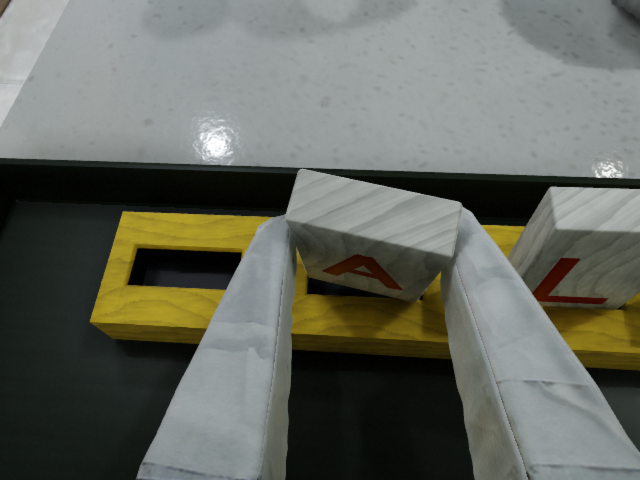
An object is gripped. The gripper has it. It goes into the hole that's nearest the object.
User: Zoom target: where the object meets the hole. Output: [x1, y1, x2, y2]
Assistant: [280, 90, 540, 350]
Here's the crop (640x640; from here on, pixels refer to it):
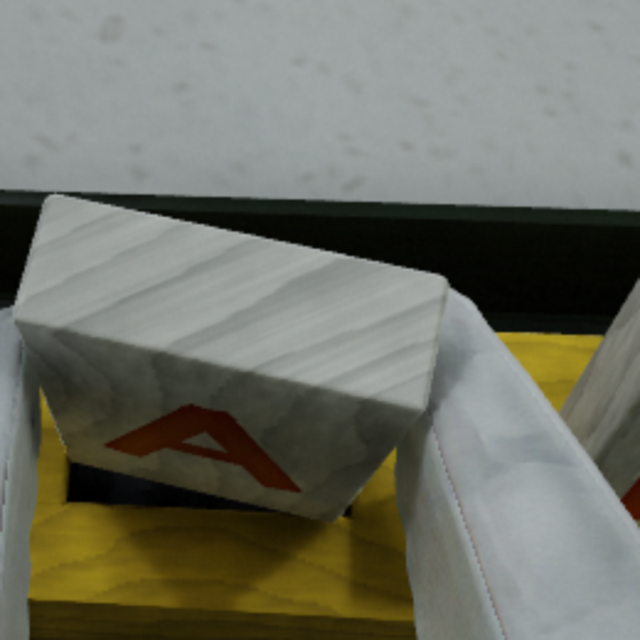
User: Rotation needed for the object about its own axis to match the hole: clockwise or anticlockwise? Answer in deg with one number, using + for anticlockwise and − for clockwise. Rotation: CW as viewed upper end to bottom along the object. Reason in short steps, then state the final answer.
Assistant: Across its bottom, its midline runs from (77, 415) to (346, 478)
Matched to the hole, that would run from (73, 439) to (349, 453)
So it's rolled about 10° clockwise
So: 10
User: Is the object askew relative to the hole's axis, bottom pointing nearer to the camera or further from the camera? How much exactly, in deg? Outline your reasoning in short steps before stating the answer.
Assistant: Bottom at (210, 446)
50 mm back along its center line: (226, 320)
If it were straight, that would be at (222, 211)
The difference has a component of 102.0 px nearer to the camera
At about 9.71 px/mm, that's 102.0 / 9.71 = 10.5 mm
Its upper end leans asin(10.5 / 50) = 12° that way, so its bottom points further from the camera
So: Further, 12°
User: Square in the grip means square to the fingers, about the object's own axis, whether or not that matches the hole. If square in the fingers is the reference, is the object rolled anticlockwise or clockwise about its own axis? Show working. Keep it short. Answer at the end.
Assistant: Across its bottom, its midline runs from (77, 415) to (346, 478)
Square in the fingers, that would run from (72, 447) to (349, 444)
So it's rolled about 14° clockwise
So: Clockwise
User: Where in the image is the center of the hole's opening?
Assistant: (209, 456)
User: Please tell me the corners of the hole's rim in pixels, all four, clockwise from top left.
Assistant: (72, 400), (353, 412), (355, 517), (62, 502)
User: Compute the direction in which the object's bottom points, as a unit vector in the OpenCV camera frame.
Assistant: [0.06, 0.27, 0.96]
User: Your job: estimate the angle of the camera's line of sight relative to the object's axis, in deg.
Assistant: 12°
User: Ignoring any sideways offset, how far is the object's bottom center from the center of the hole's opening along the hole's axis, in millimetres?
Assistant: 4.1 mm
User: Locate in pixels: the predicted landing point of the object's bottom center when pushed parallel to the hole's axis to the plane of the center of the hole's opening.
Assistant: (209, 459)
